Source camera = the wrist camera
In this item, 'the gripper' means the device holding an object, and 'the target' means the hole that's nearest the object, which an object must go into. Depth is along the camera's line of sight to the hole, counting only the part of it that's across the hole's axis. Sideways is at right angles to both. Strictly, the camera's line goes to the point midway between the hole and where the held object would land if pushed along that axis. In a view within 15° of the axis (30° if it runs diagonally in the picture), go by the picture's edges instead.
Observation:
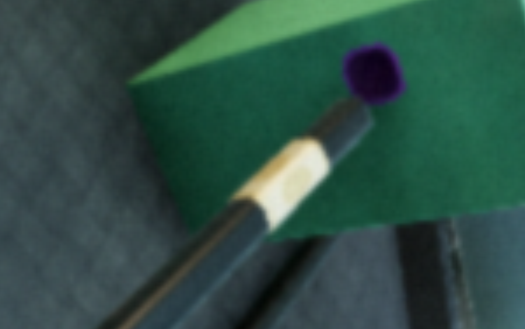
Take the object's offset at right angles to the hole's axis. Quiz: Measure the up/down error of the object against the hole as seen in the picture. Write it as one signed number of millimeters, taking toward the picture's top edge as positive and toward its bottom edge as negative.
-2.8 mm
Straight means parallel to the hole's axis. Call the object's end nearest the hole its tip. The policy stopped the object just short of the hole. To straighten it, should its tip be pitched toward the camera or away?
Its tip should be pitched away from the camera.
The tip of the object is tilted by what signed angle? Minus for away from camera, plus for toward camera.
+5.4°
